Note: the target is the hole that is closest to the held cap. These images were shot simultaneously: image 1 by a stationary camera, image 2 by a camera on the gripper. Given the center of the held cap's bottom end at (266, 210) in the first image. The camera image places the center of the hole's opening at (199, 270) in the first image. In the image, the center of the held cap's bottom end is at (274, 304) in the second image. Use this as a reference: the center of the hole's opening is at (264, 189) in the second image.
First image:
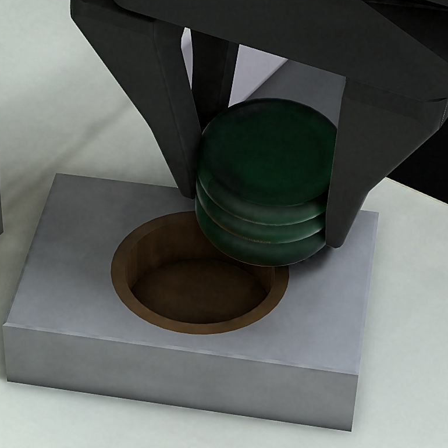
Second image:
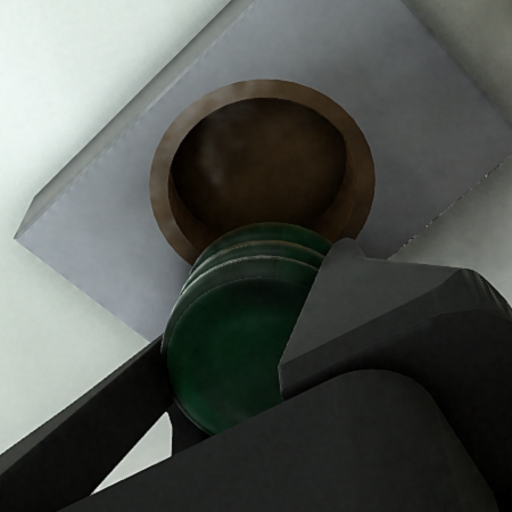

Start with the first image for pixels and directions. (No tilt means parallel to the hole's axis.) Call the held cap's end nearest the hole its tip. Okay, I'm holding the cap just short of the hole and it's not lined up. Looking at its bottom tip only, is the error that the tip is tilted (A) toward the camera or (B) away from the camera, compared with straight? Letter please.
B

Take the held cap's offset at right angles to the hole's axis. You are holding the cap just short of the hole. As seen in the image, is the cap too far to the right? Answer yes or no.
Yes

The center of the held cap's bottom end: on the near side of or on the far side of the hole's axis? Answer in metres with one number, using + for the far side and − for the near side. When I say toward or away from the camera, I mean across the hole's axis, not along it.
0.0146
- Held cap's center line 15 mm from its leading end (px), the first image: (271, 171)
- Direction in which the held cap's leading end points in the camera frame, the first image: [0.02, 0.62, 0.79]
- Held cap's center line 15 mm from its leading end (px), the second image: (268, 343)
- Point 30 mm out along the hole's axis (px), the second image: (276, 267)
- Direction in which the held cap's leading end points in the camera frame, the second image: [0.05, -0.34, 0.94]
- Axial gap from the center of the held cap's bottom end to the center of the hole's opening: 0.0070 m
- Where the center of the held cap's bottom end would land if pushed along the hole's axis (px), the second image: (271, 285)
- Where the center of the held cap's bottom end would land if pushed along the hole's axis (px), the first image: (264, 232)
